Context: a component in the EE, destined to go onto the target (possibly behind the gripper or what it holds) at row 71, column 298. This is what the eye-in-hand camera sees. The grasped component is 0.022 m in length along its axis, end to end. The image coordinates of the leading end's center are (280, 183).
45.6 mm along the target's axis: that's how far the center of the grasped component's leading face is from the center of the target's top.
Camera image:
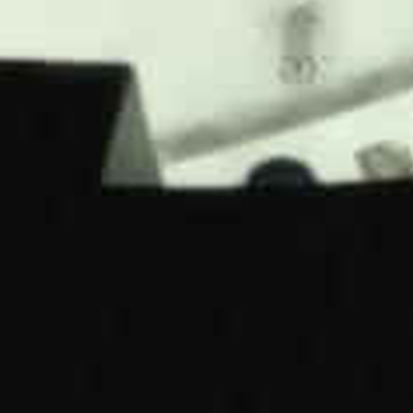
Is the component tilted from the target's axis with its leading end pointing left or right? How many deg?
Unclear from this view: probably between 28 degrees left and 4 degrees right. I'd look again from closer, or from another side.

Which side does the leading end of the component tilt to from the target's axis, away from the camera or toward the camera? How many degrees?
Hard to tell from this view: somewhere between 25 degrees toward and 7 degrees away. I'd look again from closer, or from another side.

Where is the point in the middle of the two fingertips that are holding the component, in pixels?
(277, 200)

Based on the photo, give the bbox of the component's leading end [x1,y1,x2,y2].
[244, 155, 316, 210]

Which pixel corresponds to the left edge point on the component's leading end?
(244, 185)

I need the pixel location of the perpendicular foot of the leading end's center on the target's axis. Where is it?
(307, 174)
